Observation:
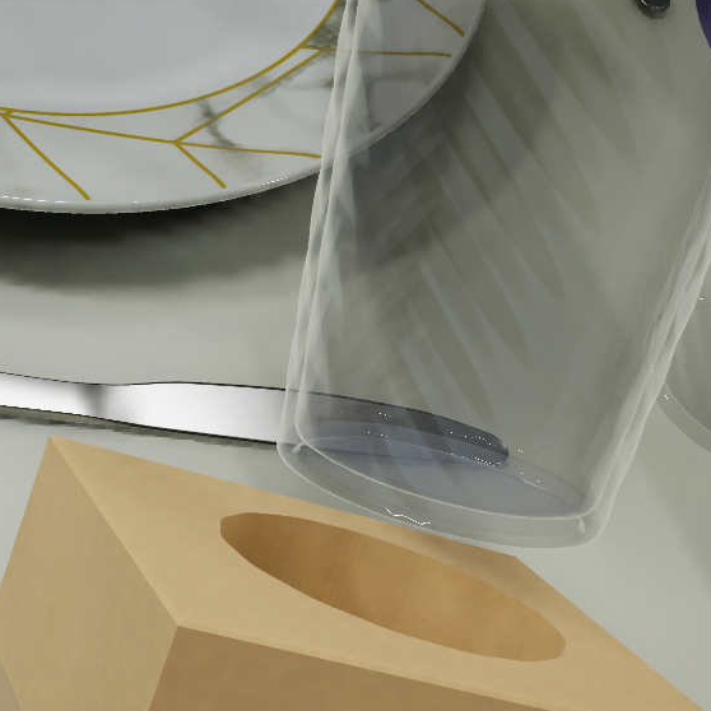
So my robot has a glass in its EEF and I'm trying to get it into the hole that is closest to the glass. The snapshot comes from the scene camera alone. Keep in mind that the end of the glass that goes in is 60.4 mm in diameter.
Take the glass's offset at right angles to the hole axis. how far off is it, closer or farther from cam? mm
closer, 3.1 mm
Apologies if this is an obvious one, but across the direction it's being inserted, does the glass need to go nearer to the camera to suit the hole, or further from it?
further
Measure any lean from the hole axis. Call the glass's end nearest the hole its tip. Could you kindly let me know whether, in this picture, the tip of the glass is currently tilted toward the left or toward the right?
The tip is tilted toward the right.
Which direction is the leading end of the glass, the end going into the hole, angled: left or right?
right
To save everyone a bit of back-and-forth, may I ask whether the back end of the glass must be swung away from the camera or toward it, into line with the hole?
Away
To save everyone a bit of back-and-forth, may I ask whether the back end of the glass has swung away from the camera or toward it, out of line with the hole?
Toward
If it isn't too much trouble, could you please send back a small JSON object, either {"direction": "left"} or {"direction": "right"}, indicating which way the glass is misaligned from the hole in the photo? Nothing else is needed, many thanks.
{"direction": "right"}
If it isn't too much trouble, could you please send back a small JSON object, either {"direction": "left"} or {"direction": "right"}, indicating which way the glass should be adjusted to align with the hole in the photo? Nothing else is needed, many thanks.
{"direction": "left"}
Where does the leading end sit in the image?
(438, 489)
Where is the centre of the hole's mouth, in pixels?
(393, 583)
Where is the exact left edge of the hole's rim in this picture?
(220, 519)
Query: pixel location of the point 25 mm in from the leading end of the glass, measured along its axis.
(476, 349)
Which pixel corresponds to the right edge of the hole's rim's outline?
(567, 647)
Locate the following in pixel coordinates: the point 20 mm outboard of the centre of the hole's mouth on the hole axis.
(432, 476)
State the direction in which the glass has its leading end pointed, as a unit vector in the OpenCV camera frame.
[-0.24, 0.94, 0.25]
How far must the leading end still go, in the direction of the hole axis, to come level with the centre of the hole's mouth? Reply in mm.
18.7 mm
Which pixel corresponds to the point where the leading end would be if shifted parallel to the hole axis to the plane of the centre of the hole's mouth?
(401, 590)
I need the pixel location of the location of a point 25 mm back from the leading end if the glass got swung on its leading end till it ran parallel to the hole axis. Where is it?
(488, 351)
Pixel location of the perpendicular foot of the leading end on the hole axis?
(430, 483)
